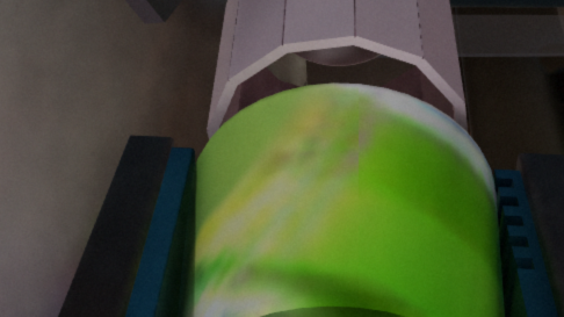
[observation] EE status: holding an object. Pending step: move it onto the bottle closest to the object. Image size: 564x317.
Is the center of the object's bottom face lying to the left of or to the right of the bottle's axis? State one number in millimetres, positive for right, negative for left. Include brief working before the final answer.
Leading end at (341, 198), bottle at (338, 143)
Gap along the axis ≈ 2.3 mm
Pushed straight on, it lands at (341, 186)
Its miss has a component of 3.0 px right
Scale that way ≈ 7.49 px/mm
Offset = 3.0 / 7.49 = 0.4 mm
Final answer: 0.4
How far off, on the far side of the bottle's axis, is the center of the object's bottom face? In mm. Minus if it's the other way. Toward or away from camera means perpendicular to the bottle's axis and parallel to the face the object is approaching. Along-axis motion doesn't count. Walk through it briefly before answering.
Leading end at (341, 198), bottle at (338, 143)
Gap along the axis ≈ 2.3 mm
Pushed straight on, it lands at (341, 186)
Its miss has a component of 42.7 px to the far side
Scale that way ≈ 5.53 px/mm
Offset = 42.7 / 5.53 = 7.7 mm
Final answer: 7.7
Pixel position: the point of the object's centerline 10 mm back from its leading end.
(340, 253)
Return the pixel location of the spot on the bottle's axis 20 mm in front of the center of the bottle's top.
(337, 257)
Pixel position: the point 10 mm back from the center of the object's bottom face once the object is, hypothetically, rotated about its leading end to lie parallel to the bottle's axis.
(340, 253)
